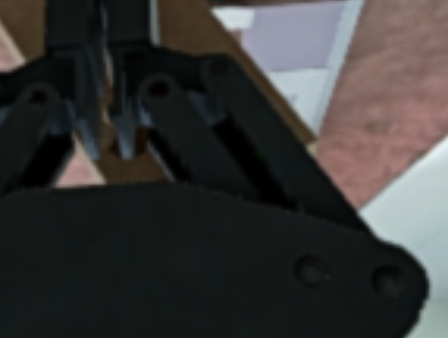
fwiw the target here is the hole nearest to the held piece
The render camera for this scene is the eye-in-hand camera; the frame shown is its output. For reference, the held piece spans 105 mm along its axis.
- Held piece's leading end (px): [125, 116]
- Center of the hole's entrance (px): [128, 133]
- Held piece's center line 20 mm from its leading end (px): [113, 58]
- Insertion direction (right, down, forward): [0.14, 0.44, 0.89]
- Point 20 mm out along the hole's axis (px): [119, 92]
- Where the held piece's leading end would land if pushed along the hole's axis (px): [131, 142]

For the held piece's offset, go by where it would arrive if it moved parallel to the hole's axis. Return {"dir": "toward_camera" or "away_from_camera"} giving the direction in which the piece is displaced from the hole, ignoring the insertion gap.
{"dir": "toward_camera"}

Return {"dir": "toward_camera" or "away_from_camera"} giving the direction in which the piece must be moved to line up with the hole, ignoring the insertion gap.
{"dir": "away_from_camera"}

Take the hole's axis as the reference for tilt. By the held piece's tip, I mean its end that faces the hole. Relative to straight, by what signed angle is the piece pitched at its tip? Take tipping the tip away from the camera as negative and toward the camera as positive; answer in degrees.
+9°

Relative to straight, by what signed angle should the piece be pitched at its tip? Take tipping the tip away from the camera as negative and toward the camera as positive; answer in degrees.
-9°

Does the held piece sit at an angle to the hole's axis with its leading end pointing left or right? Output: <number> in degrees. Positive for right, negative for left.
0
